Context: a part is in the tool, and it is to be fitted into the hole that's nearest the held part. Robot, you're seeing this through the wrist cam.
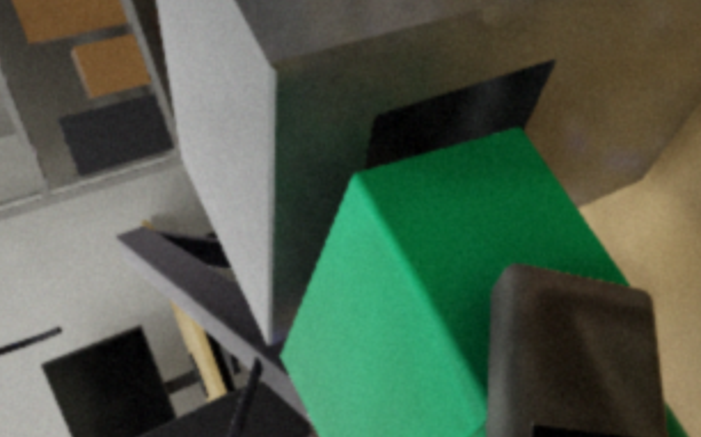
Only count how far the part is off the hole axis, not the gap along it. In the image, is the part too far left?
Yes
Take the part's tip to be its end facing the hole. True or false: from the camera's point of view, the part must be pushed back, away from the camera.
True
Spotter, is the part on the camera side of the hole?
Yes
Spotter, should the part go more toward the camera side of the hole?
No
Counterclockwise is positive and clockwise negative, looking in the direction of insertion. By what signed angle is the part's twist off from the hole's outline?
-9°
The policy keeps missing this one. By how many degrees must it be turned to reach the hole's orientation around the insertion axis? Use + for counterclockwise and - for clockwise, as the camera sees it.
9°
